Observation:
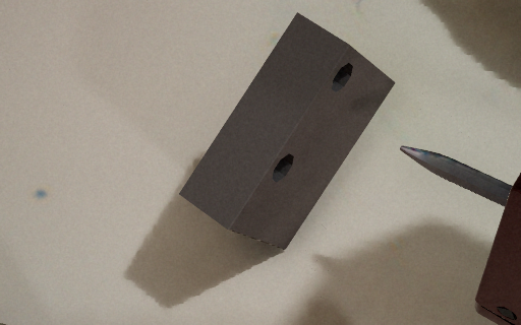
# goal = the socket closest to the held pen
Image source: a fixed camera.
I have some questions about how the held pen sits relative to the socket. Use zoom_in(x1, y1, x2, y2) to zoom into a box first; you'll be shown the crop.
zoom_in(280, 0, 490, 210)
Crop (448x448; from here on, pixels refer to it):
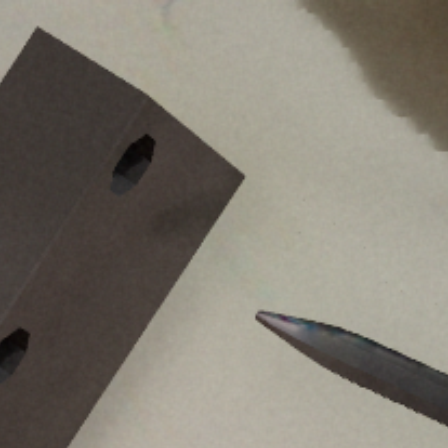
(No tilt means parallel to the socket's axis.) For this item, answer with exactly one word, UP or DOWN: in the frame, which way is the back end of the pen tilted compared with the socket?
UP
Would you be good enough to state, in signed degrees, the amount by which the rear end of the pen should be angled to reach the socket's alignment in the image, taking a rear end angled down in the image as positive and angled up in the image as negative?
+8°
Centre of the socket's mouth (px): (132, 165)
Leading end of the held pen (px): (256, 314)
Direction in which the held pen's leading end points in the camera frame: [-0.82, -0.39, 0.42]
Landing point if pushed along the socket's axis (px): (103, 215)
